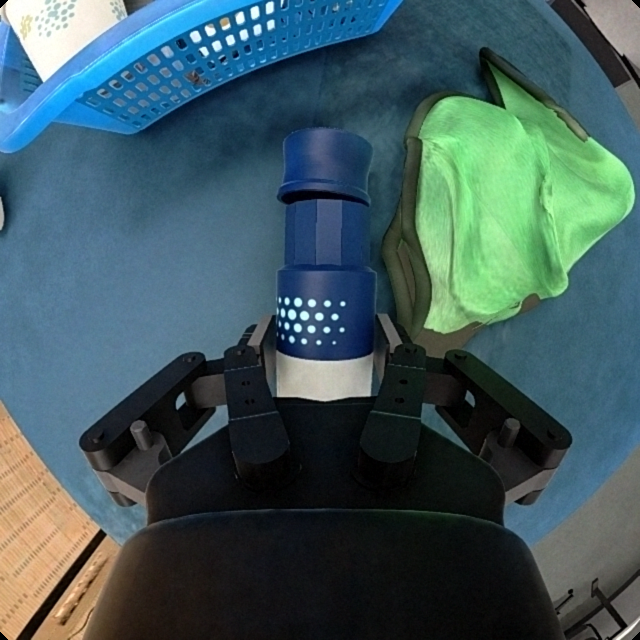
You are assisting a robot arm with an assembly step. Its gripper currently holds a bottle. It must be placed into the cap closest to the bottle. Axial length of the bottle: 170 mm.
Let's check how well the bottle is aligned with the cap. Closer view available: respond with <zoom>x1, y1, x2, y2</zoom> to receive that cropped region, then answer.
<zoom>170, 110, 490, 430</zoom>
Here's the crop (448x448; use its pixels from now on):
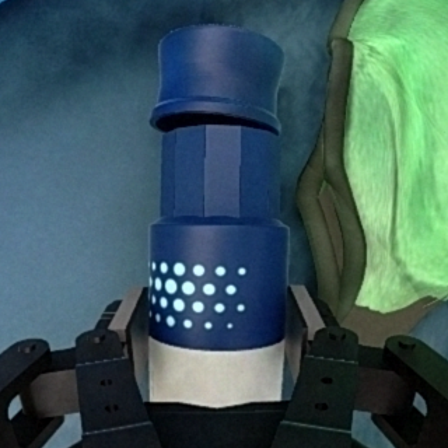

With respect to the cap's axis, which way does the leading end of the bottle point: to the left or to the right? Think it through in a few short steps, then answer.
Leading end at [221, 138]
50 mm back along its center line: [218, 279]
If it were straight, that would be at [207, 279]
The difference has a component of 10.8 px to the right
At about 2.84 px/mm, that's 10.8 / 2.84 = 3.8 mm
Its rear end leans asin(3.8 / 50) = 4° that way, so its leading end points to the left
Answer: left

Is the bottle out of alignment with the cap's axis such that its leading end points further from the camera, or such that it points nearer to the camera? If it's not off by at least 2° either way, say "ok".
ok

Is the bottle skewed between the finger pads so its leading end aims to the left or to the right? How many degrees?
right, 2°
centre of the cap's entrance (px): [214, 129]
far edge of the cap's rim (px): [213, 141]
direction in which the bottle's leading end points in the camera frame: [0.02, -0.99, -0.15]
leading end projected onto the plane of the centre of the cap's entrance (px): [222, 127]
